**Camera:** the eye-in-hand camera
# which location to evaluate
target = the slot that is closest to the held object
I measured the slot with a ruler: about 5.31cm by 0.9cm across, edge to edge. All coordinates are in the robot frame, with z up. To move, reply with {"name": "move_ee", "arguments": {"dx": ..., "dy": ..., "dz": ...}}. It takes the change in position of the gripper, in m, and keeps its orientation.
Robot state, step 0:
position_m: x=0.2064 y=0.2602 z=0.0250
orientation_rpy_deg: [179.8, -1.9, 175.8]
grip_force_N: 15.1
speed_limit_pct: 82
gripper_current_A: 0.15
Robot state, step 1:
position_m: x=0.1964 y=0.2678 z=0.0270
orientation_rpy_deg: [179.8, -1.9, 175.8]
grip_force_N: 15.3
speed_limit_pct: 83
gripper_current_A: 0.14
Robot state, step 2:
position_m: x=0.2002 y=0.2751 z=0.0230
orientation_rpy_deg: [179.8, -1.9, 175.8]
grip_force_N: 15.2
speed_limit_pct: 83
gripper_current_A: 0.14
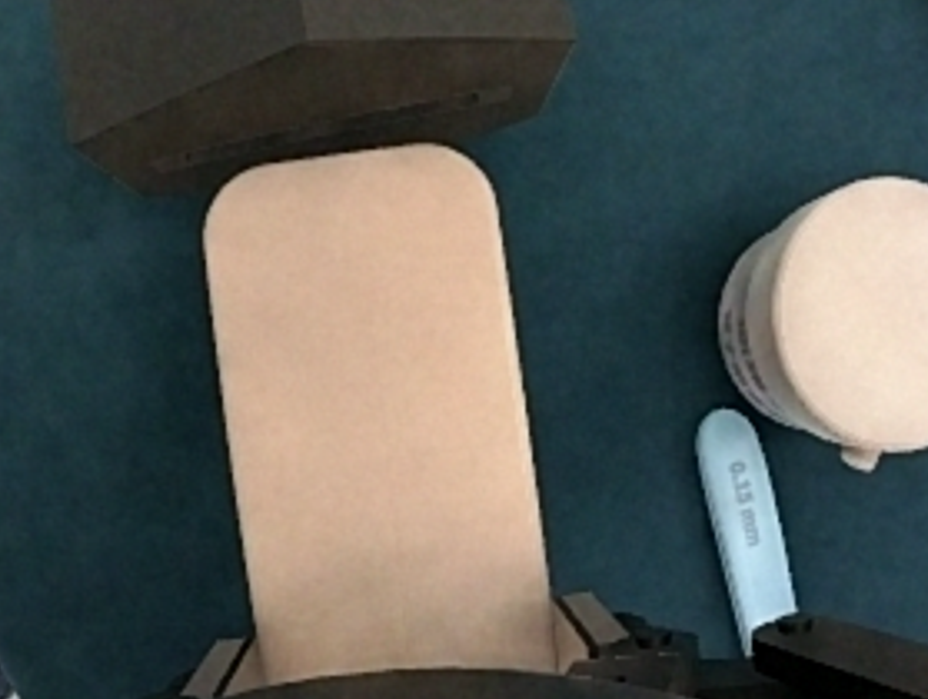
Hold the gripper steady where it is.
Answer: {"name": "move_ee", "arguments": {"dx": 0.0000, "dy": 0.0000, "dz": 0.0000}}
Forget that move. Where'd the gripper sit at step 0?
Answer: x=0.2064 y=0.2602 z=0.0250
